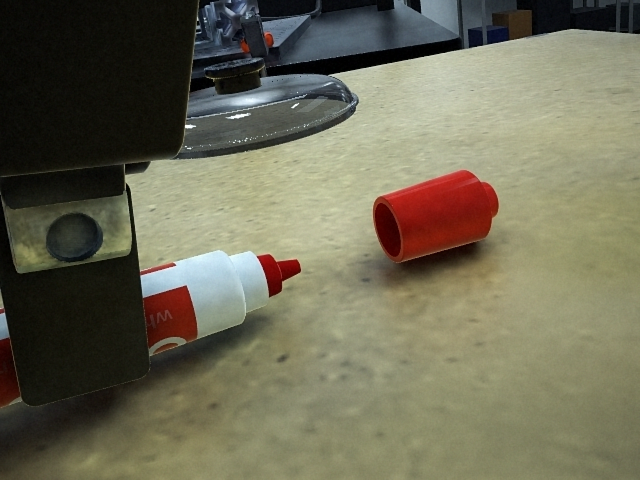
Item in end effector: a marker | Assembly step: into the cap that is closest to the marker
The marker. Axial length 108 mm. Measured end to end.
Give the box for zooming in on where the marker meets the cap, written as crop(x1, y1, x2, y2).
crop(170, 70, 510, 410)
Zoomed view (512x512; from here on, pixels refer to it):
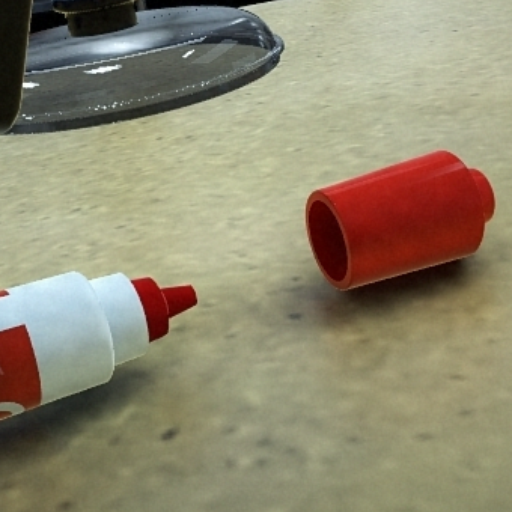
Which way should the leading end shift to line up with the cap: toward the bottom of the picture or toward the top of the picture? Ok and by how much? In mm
up, 1.9 mm
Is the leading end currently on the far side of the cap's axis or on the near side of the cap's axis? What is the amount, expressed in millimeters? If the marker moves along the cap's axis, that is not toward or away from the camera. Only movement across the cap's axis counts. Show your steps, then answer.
Leading end at [192, 295], cap at [327, 241]
Gap along the axis ≈ 24.1 mm
Pushed straight in, it lands at [337, 250]
Its miss has a component of 6.1 px to the near side
Scale that way ≈ 2.42 px/mm
Offset = 6.1 / 2.42 = 2.5 mm
=> near side, 2.5 mm
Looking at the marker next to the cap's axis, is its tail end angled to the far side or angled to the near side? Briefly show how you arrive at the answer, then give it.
If it were straight, the marker would be seen about 77° from end-on
It's seen about 68° from end-on
Its tail end leans 77 - 68 = 9° to the near side, so its leading end points to the far side
=> near side
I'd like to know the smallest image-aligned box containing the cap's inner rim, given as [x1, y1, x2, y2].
[308, 200, 347, 281]
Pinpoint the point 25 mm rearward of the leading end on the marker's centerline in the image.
[30, 345]
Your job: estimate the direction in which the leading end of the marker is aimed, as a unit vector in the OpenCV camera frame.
[0.87, -0.26, 0.42]
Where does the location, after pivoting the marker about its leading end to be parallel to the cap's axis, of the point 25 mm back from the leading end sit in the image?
[26, 345]
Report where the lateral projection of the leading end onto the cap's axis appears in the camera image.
[184, 284]
